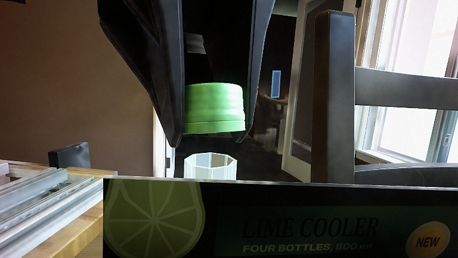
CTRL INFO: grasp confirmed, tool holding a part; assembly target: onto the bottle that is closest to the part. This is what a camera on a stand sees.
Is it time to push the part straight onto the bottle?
Not yet. Swing the part's tail end 5.4° right and 9.2° toward the camera, pivoting on its bottom. Then guide it straight on.
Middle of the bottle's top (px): [211, 159]
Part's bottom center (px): [211, 131]
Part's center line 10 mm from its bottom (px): [210, 105]
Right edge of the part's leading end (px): [244, 130]
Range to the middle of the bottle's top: 8.7 cm
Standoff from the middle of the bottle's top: 11 mm
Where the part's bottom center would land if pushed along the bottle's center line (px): [210, 159]
